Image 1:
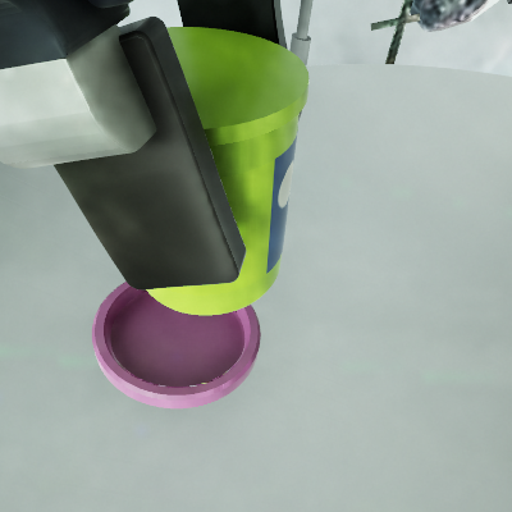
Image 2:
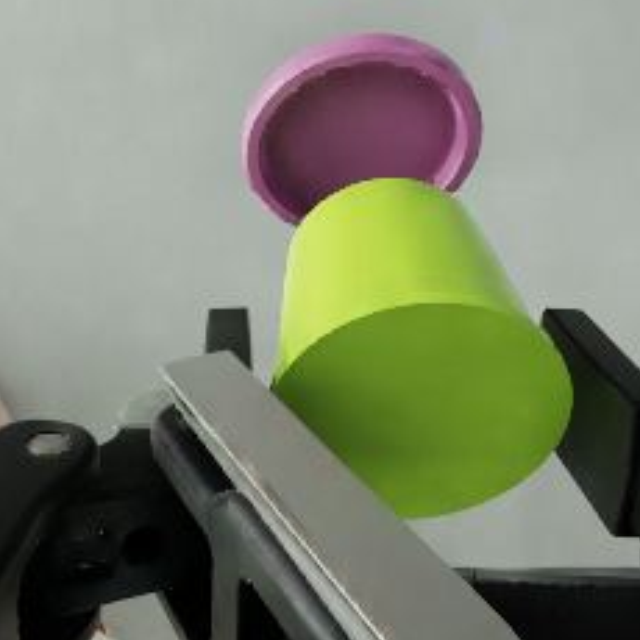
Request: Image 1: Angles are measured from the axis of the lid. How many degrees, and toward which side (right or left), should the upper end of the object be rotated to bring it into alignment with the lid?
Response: 6.4° to the right
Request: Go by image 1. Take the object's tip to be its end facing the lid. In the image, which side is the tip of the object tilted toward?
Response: Right
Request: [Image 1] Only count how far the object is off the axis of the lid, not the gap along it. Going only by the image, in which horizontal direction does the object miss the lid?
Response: Rightward
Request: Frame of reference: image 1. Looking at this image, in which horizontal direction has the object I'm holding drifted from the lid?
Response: To the right.
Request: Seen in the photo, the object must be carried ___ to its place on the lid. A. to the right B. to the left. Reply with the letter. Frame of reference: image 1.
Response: B
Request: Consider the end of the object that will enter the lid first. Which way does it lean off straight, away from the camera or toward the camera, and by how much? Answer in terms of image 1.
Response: Toward the camera, 3.0°
